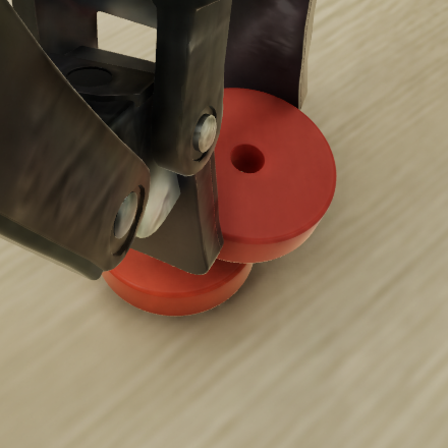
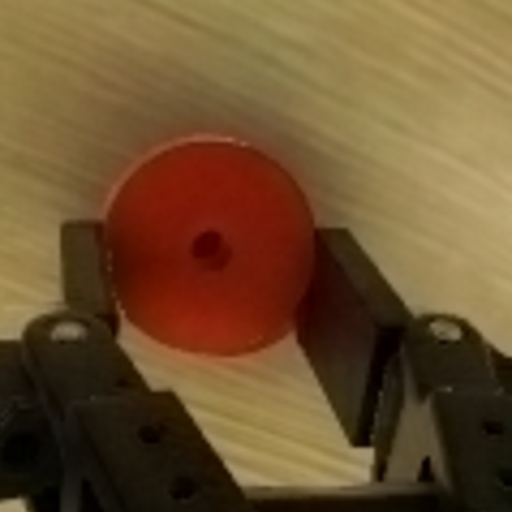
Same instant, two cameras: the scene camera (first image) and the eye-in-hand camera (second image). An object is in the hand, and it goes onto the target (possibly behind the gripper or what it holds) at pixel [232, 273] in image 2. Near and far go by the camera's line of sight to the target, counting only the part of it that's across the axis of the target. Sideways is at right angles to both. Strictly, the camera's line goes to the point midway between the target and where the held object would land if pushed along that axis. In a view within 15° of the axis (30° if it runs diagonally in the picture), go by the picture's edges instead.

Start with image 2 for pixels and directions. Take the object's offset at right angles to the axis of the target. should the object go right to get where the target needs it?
yes
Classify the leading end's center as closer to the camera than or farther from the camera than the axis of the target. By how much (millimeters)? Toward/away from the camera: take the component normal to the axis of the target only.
Closer, 12.8 mm
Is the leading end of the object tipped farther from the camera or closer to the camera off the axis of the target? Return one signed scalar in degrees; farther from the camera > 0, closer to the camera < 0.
8.4
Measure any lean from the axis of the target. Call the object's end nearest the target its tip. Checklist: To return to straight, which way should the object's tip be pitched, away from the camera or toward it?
The tip should be pitched 8.4° toward the camera.
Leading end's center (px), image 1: (237, 184)
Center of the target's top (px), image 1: (174, 220)
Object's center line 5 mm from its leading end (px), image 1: (242, 171)
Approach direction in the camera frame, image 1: [0.01, 0.62, 0.78]
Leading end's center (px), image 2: (202, 239)
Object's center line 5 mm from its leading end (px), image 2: (207, 244)
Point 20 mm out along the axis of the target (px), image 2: (250, 318)
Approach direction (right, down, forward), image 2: [0.01, -0.41, 0.91]
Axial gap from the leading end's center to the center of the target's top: 10.3 mm
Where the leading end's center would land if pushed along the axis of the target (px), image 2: (195, 219)
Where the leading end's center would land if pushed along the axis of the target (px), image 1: (233, 212)
